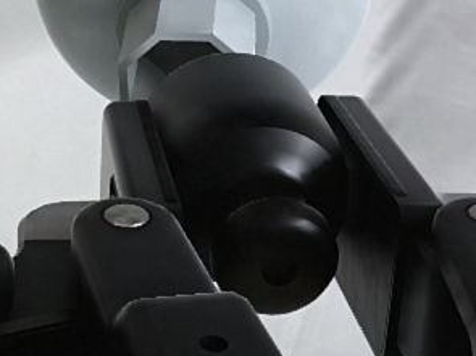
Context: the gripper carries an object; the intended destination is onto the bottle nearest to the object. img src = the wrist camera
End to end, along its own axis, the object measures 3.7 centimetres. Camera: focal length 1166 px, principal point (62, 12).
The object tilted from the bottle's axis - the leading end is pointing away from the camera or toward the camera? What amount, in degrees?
away, 11°

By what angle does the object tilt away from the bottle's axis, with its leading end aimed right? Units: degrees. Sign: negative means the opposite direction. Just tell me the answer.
-12

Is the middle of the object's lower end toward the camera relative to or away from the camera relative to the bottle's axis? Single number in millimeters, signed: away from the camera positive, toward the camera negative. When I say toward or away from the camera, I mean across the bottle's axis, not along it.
+1.0

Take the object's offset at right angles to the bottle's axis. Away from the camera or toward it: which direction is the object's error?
Away from the camera.
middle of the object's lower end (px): (225, 133)
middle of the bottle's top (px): (185, 89)
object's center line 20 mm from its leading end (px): (252, 200)
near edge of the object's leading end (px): (230, 48)
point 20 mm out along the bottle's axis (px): (176, 169)
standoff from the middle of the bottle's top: 8.9 mm
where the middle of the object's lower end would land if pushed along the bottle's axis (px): (227, 98)
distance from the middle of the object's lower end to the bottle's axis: 6.7 mm
